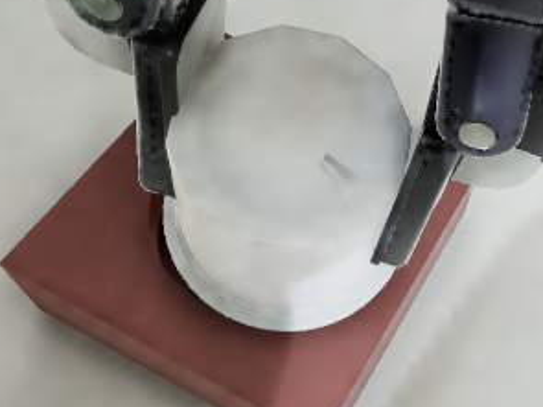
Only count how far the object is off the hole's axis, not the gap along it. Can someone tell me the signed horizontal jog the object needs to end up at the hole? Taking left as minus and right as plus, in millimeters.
-4.1 mm
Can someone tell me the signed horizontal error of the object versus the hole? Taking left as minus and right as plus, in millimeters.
+4.1 mm
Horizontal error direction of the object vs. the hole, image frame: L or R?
R
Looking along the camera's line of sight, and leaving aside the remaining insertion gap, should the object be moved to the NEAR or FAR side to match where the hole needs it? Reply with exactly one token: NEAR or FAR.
FAR
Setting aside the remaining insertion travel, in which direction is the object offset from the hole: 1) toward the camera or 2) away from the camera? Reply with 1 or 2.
1
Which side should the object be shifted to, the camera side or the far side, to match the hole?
The far side, 5.3 mm.
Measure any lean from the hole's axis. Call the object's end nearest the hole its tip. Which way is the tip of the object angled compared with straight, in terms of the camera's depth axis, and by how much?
Away from the camera, 13.9°
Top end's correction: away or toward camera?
away
